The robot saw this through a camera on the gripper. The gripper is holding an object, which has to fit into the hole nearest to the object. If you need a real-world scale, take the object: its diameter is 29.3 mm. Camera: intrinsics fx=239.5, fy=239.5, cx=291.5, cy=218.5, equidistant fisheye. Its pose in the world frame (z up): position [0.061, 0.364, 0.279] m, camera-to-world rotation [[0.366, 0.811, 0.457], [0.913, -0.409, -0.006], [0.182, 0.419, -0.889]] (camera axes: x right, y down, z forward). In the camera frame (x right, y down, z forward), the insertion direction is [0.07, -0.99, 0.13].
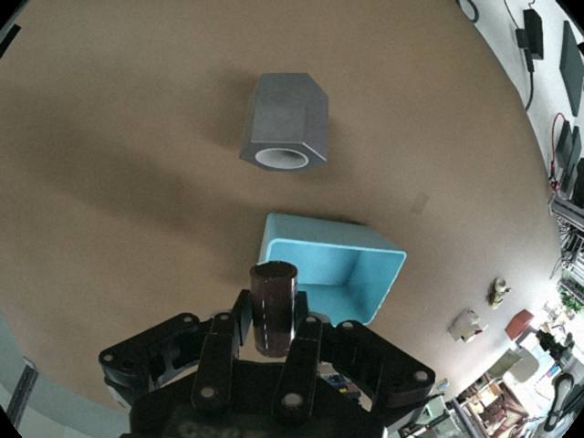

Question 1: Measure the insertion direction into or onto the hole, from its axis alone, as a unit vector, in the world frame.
[-0.71, 0.47, -0.52]
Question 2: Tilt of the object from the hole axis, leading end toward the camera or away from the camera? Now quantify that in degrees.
19.9° toward
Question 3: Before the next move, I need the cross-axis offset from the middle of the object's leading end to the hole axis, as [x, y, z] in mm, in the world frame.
[2.3, -1.0, -4.1]
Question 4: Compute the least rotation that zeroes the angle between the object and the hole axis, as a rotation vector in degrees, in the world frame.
[-6, -18, -7]
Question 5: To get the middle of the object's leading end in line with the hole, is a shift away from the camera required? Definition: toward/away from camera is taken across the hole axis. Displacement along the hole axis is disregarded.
yes
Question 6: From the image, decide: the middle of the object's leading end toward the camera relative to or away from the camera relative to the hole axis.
toward
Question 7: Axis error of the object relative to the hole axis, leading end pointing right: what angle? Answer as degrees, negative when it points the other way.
-4.9
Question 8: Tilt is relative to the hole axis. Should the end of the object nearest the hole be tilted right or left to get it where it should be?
right
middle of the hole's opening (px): (281, 159)
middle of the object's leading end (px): (273, 269)
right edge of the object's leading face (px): (298, 269)
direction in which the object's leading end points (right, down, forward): [0.01, -0.98, -0.22]
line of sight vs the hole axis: 68.5°
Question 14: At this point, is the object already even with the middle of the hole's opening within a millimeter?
no
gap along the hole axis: 70.0 mm
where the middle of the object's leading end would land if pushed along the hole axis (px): (282, 156)
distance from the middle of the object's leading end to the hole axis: 4.8 mm
